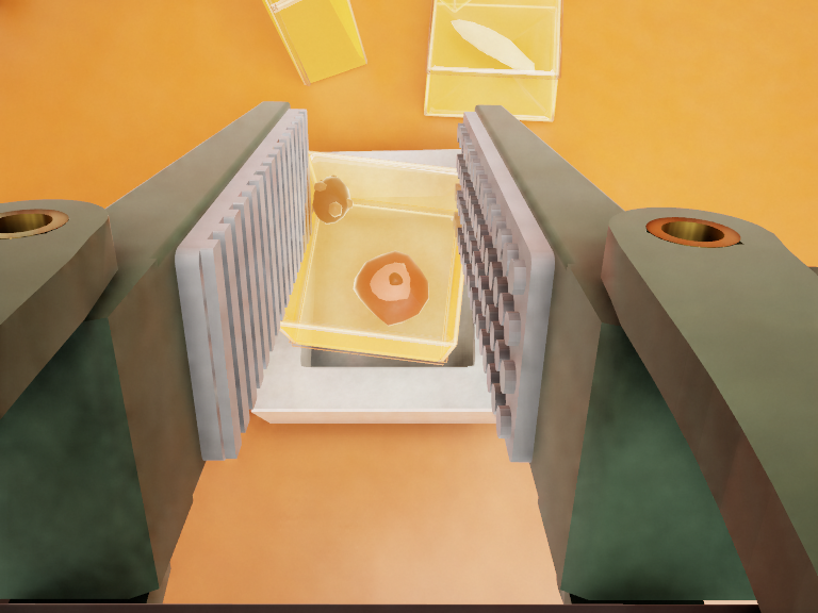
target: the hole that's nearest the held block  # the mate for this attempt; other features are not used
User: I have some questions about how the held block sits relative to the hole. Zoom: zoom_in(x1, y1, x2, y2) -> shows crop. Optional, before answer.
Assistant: zoom_in(220, 130, 550, 460)
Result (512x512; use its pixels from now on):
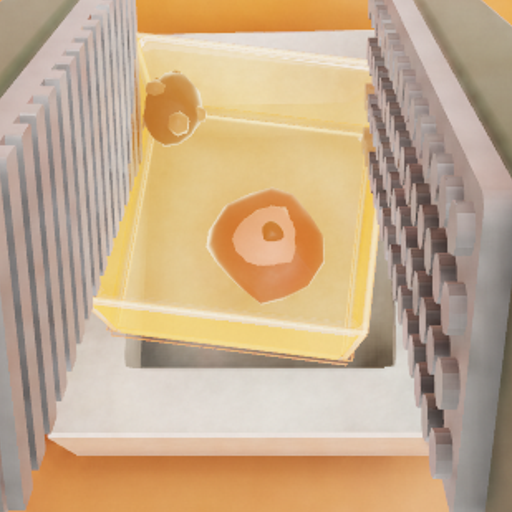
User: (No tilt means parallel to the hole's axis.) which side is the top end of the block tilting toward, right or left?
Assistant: right
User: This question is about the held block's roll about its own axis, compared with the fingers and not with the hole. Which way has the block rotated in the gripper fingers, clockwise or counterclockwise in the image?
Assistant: Clockwise
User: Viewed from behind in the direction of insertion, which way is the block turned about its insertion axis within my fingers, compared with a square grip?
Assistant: Clockwise
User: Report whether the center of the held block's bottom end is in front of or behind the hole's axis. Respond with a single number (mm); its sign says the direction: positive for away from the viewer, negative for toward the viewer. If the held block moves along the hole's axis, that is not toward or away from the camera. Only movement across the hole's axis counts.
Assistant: -0.4
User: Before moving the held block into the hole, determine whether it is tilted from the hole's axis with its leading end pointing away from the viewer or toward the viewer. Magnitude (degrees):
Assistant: 0 degrees
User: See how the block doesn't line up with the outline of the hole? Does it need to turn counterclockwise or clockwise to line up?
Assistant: counterclockwise
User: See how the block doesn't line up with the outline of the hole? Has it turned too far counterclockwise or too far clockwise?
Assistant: clockwise
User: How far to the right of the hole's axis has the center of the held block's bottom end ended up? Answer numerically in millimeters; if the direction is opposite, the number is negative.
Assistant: -1.7
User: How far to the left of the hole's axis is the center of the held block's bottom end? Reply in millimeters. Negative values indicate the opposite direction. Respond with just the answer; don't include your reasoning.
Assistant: +1.7
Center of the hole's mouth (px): (261, 230)
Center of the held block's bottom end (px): (247, 230)
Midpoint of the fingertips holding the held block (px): (251, 71)
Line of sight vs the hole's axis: 21 degrees
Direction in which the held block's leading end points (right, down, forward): [-0.02, 0.33, 0.94]
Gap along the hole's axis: 2.6 mm
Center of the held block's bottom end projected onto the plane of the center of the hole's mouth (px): (249, 237)
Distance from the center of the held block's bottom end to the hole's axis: 1.8 mm
